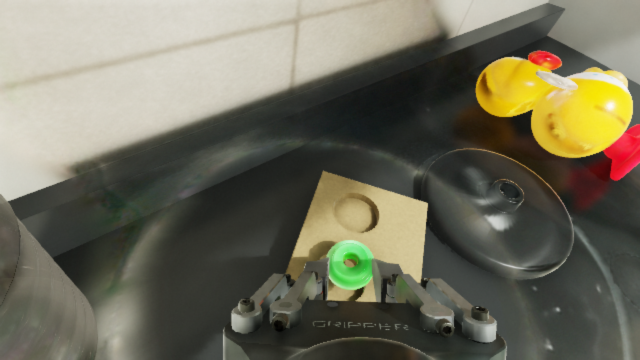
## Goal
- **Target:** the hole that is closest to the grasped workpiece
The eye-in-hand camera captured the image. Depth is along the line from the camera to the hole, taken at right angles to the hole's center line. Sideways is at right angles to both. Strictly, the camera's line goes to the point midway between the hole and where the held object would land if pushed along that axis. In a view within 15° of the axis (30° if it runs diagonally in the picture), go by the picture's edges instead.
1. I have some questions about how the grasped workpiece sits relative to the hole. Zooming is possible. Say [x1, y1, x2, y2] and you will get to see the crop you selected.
[310, 220, 420, 330]
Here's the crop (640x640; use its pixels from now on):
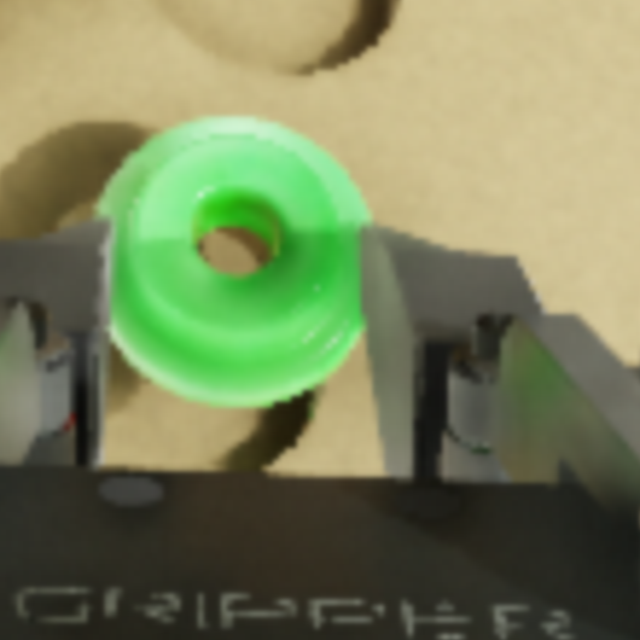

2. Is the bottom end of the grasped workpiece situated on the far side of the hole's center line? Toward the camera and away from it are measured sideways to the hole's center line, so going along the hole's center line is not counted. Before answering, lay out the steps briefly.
Lower end at [231, 266], hole at [173, 330]
Gap along the axis ≈ 13.1 mm
Pushed straight in, it lands at [209, 313]
Its miss has a component of 31.2 px away from the camera
Scale that way ≈ 7.56 px/mm
Offset = 31.2 / 7.56 = 4.1 mm
Answer: Yes

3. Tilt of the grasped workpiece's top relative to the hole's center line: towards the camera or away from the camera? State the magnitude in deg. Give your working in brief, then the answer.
Lower end at [231, 266]
10 mm back along its center line: [235, 238]
If it were straight, that would be at [250, 227]
The difference has a component of 15.1 px towards the camera
At about 7.85 px/mm, that's 15.1 / 7.85 = 1.9 mm
Its top leans asin(1.9 / 10) = 11° that way, so its lower end points away from the camera
Answer: 11 degrees towards

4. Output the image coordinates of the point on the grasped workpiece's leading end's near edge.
[174, 396]

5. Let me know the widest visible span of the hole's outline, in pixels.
325

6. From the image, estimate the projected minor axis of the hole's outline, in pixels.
291

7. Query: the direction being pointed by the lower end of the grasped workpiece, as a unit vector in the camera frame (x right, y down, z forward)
[0.04, 0.53, 0.85]

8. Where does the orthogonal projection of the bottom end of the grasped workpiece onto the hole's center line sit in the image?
[194, 283]
